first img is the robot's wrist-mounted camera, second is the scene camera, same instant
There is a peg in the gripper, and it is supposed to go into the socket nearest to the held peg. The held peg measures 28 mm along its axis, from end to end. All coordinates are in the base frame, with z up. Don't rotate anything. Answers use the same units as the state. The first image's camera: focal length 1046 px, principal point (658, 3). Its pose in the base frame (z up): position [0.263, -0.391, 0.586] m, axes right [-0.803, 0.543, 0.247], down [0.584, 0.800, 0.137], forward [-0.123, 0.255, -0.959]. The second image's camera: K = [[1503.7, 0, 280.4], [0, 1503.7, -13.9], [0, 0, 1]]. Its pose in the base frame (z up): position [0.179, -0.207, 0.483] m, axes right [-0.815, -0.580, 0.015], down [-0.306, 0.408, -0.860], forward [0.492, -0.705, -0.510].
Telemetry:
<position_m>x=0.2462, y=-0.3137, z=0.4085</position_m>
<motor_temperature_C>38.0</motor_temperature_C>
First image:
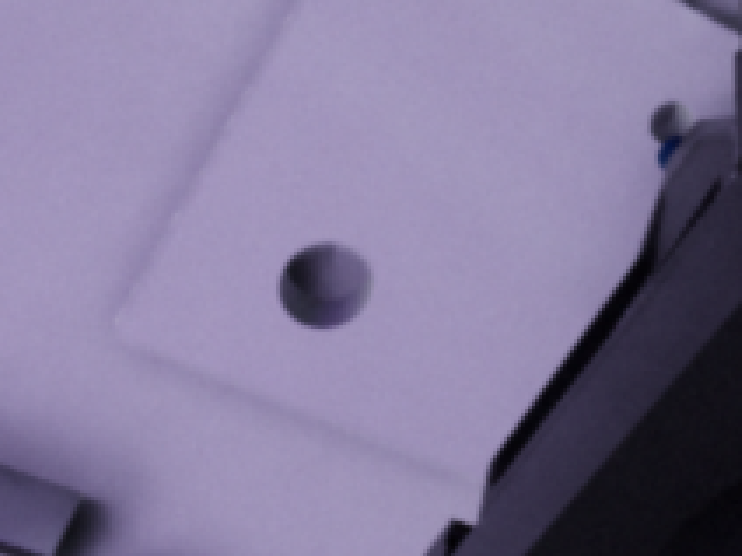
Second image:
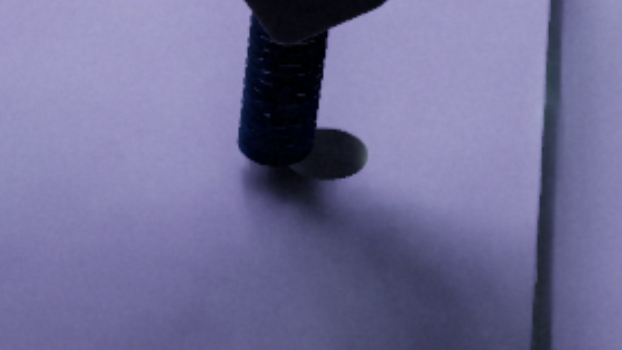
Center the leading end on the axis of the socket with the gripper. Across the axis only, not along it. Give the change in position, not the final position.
x=-0.0032, y=-0.0048, z=0.0000
